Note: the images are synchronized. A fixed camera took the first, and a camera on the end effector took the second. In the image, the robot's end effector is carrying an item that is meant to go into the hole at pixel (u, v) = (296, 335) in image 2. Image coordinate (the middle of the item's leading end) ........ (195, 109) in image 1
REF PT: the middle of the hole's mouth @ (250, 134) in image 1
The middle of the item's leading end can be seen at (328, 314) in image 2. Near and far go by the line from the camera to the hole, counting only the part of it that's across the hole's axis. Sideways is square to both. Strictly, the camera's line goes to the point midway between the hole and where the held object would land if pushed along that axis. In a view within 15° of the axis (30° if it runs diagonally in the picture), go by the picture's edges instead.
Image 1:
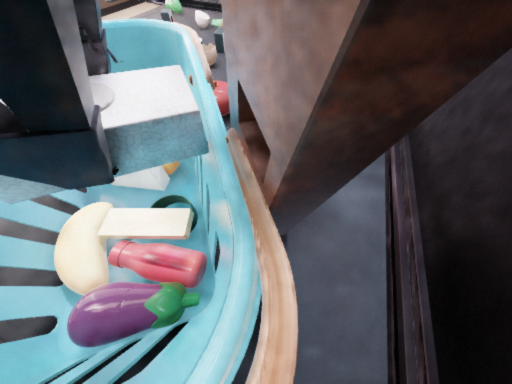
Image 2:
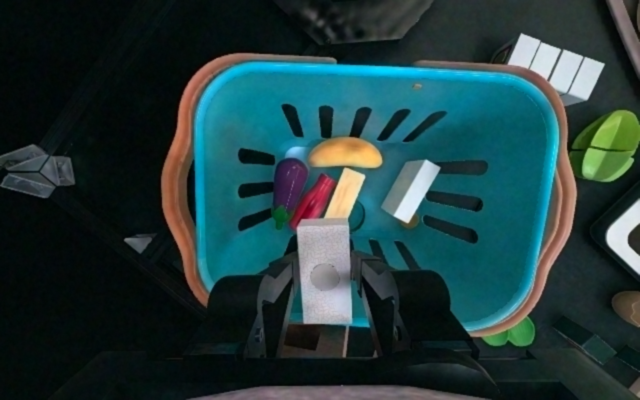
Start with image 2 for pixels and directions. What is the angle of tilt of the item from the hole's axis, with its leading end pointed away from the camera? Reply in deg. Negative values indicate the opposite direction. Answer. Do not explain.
+1

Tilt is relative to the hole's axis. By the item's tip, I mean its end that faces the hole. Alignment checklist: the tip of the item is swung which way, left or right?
right

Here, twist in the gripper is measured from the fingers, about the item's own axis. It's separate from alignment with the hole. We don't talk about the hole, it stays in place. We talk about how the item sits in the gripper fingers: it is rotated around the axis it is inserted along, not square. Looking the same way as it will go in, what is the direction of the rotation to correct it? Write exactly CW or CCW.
CCW

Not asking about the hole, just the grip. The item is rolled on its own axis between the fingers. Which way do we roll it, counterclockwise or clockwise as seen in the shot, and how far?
Counterclockwise, 3°

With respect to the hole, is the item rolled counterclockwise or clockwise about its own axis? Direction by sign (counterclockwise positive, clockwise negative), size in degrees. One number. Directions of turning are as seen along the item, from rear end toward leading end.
+7

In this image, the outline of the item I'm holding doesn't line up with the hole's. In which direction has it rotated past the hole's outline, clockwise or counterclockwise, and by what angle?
Counterclockwise, 7°.

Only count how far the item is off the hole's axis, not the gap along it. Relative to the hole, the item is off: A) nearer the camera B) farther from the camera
A

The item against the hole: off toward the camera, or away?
toward the camera
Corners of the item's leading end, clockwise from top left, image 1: (179, 63), (199, 110), (209, 153), (192, 109)
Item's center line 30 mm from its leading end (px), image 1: (116, 124)
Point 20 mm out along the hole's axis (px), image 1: (197, 145)
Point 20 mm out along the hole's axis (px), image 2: (296, 309)
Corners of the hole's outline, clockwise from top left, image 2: (279, 322), (321, 329), (315, 350), (268, 342)
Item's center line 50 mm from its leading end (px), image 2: (324, 247)
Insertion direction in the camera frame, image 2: [-0.02, 0.99, 0.13]
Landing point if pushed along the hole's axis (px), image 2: (327, 336)
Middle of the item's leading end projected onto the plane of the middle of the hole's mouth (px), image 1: (234, 102)

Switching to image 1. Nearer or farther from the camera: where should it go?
nearer
